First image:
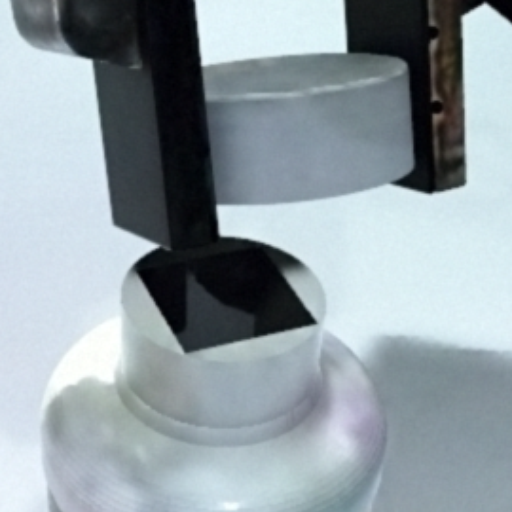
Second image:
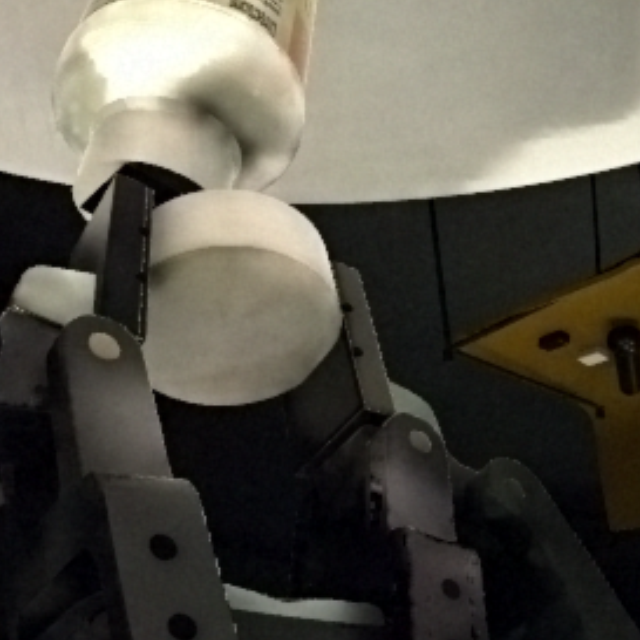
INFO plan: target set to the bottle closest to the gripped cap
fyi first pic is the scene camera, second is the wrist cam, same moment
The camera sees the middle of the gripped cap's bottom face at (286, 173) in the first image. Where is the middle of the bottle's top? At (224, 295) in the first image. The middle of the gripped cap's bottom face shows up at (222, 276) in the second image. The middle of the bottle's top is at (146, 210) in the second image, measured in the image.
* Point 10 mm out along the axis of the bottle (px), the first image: (228, 240)
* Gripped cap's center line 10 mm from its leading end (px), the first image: (280, 108)
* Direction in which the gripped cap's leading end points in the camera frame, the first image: [0.08, 0.94, 0.34]
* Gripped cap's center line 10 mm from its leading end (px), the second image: (225, 313)
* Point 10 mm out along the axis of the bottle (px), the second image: (135, 252)
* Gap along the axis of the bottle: 13 mm
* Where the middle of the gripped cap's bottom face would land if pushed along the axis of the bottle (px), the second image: (233, 220)
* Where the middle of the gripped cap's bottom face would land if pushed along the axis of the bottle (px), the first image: (279, 241)
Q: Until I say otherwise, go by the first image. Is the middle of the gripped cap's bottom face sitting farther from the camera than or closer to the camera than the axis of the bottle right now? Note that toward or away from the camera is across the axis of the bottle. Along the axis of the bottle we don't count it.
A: Farther
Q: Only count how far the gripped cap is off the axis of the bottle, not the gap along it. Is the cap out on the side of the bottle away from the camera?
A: Yes
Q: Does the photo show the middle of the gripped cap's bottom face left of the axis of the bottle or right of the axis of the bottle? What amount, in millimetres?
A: 8 mm right
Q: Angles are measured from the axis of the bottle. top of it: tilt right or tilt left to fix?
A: right
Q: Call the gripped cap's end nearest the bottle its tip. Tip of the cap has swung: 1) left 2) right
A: 2
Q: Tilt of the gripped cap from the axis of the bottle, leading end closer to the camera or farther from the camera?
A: Closer
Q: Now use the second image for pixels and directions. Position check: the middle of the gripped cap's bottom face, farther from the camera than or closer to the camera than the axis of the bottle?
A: Closer
